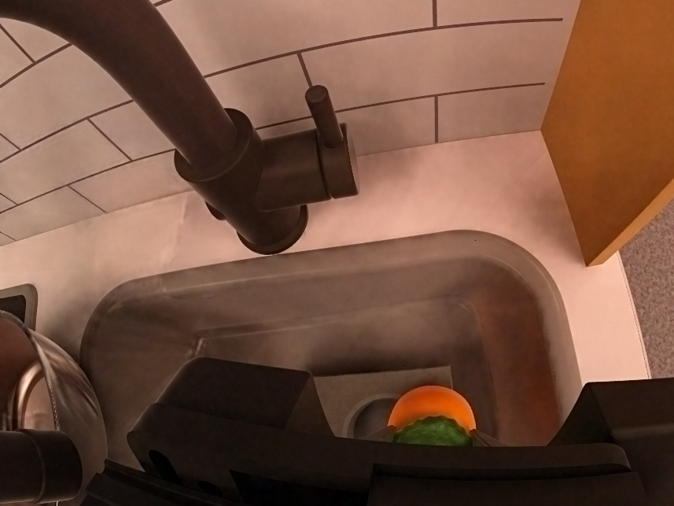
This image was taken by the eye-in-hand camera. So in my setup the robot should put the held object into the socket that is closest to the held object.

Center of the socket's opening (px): [387, 437]
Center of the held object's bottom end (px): [432, 423]
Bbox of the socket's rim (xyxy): [347, 398, 428, 476]
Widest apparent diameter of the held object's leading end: 83 px
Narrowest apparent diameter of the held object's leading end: 75 px
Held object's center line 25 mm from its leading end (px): [430, 443]
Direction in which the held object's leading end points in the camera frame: [0.09, 0.12, 0.99]
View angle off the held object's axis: 18 deg

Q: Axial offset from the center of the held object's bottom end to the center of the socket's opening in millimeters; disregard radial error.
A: Can't tell exactly from nearly end-on: roughly 0 to 10 mm. A side view would settle it.
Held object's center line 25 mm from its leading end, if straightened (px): [432, 427]
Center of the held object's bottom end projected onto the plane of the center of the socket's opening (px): [432, 422]

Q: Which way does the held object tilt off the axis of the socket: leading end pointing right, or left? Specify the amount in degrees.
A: Right, 1 deg

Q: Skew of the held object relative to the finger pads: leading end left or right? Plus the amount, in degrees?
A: Right, 1 deg

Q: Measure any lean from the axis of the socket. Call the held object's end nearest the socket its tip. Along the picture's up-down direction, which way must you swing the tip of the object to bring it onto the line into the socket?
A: Downward

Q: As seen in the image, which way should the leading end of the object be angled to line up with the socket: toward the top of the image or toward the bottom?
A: bottom

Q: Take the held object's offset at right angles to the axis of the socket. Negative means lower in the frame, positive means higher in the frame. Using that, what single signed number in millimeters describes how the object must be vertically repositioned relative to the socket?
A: -7.2 mm

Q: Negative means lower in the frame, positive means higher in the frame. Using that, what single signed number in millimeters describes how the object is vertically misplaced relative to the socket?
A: +7.2 mm
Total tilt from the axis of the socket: 15 deg
